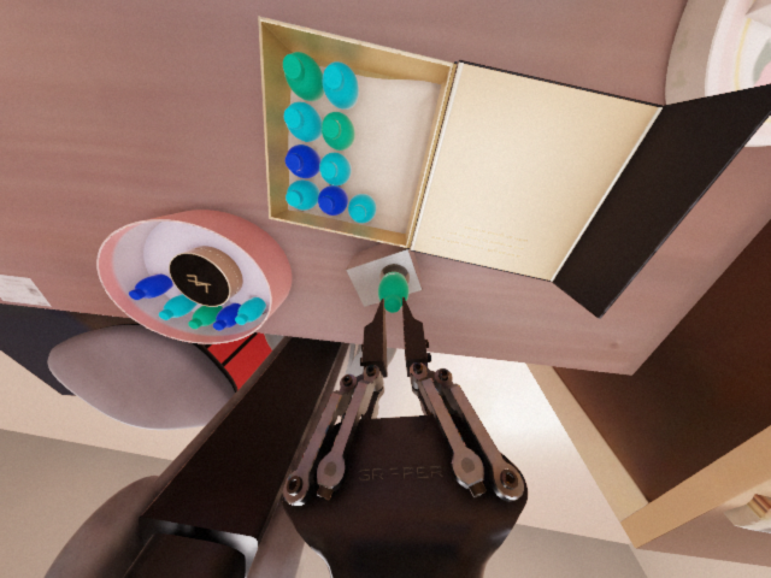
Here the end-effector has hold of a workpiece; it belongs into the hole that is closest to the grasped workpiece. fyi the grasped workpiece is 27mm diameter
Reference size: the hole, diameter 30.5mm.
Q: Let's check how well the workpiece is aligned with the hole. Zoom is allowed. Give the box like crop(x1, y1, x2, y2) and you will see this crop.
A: crop(330, 220, 460, 350)
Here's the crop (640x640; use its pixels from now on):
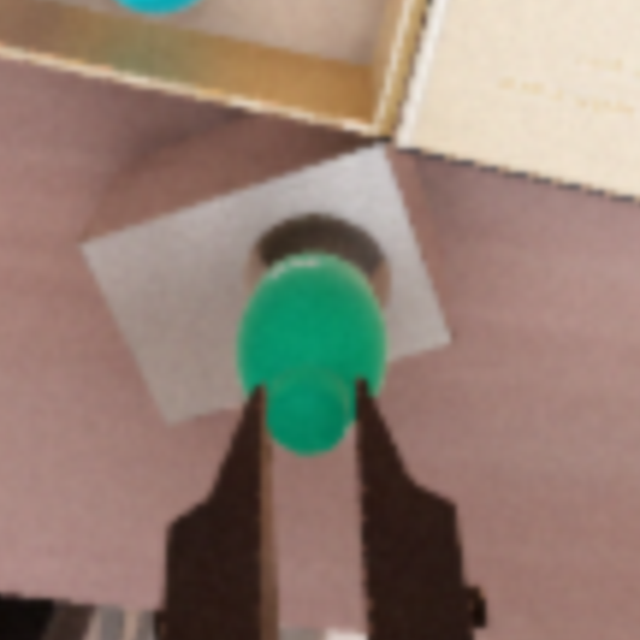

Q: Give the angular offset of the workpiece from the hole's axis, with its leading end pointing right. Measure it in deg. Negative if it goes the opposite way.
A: -1

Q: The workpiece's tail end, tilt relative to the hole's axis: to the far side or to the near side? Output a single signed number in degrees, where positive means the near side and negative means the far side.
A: 1

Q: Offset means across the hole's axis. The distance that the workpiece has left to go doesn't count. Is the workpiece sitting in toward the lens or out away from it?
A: in

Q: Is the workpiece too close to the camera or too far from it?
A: Too close
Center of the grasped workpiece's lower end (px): (314, 306)
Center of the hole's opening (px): (316, 282)
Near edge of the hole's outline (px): (324, 214)
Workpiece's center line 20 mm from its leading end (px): (311, 357)
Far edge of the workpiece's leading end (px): (308, 359)
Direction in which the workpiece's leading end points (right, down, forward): [0.06, -0.47, 0.88]
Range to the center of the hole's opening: 23.1 cm
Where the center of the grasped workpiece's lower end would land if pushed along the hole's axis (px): (318, 264)
